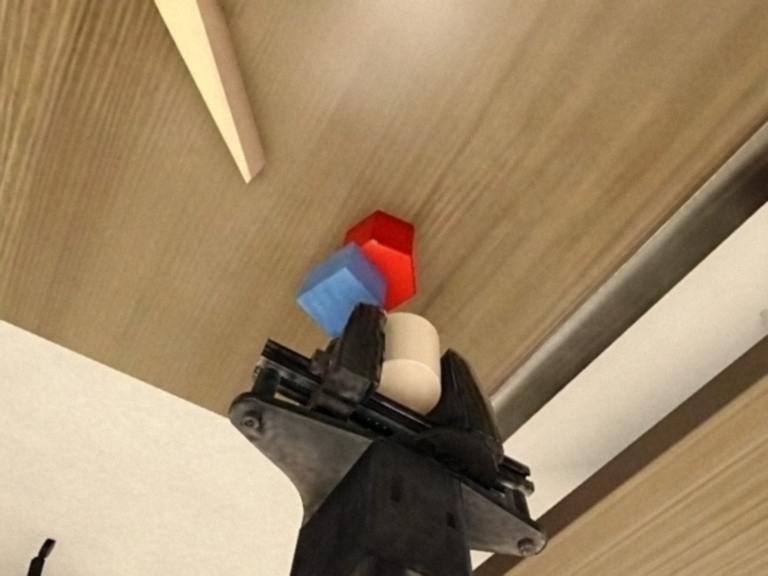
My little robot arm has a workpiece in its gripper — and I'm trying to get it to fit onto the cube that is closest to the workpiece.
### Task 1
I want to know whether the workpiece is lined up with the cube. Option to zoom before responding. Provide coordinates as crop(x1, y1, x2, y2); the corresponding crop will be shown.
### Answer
crop(230, 80, 580, 430)
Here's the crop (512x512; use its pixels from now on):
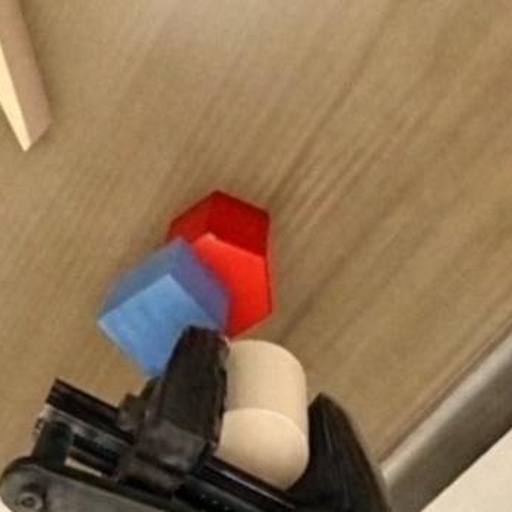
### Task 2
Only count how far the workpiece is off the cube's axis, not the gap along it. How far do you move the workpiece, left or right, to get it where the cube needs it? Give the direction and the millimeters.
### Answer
29.2 mm left
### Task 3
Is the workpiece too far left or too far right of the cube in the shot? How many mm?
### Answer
Right, 29.2 mm
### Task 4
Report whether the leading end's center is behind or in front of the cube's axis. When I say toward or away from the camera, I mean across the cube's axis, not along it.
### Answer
In front
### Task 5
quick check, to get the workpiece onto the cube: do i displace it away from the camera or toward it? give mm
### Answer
away from the camera, 6.1 mm
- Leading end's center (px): [251, 383]
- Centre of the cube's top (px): [159, 329]
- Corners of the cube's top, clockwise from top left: [93, 322], [169, 271], [226, 337], [151, 383]
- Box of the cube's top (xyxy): [93, 271, 226, 383]
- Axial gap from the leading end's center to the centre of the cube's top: 28.5 mm
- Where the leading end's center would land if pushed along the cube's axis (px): [255, 329]
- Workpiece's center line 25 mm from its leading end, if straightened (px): [247, 443]
